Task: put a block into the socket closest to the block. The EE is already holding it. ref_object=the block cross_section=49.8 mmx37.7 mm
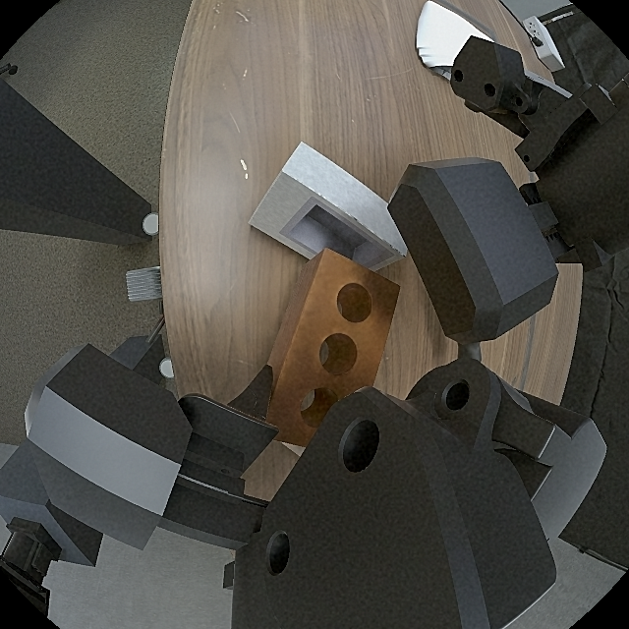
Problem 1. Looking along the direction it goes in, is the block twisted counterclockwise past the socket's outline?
Yes.
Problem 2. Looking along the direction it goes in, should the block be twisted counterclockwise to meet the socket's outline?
No.
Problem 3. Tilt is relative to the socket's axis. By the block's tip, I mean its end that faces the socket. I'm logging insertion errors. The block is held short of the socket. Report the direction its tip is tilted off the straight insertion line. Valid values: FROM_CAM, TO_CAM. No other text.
TO_CAM
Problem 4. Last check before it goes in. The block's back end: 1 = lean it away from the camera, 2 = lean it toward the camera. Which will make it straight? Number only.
2
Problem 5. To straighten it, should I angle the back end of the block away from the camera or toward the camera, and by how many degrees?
Toward the camera, 9.2 degrees
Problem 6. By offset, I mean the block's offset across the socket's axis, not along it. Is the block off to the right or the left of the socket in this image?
The right
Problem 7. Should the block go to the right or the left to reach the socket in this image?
The left
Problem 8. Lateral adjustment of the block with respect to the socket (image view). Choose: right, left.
Left
